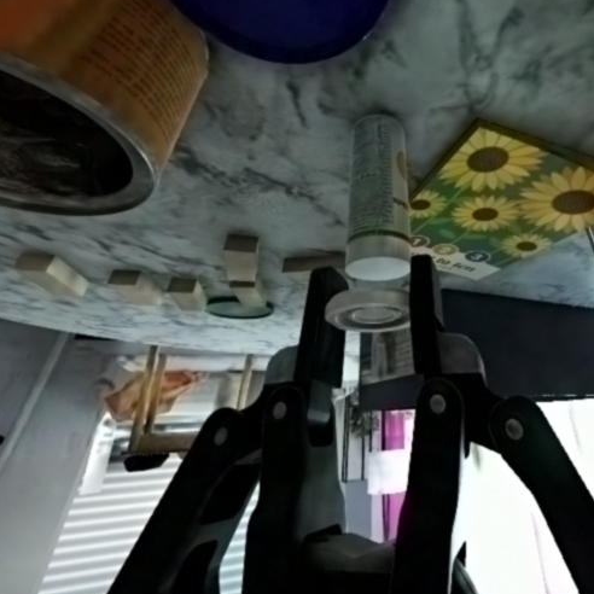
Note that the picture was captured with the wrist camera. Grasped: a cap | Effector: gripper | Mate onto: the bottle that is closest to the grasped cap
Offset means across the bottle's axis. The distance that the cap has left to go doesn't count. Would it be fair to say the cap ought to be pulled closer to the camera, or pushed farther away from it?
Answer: pushed
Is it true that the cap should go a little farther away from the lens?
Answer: Yes
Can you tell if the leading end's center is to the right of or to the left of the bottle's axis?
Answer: Left
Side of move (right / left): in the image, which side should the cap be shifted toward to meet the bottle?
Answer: Right
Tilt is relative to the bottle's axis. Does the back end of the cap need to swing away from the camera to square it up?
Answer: Yes
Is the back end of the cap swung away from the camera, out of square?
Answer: No
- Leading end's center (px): (374, 302)
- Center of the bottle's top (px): (378, 270)
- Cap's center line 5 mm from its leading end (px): (373, 316)
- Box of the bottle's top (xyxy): [344, 257, 412, 281]
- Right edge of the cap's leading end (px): (417, 301)
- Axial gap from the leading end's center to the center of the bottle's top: 18.4 mm
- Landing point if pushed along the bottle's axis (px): (374, 253)
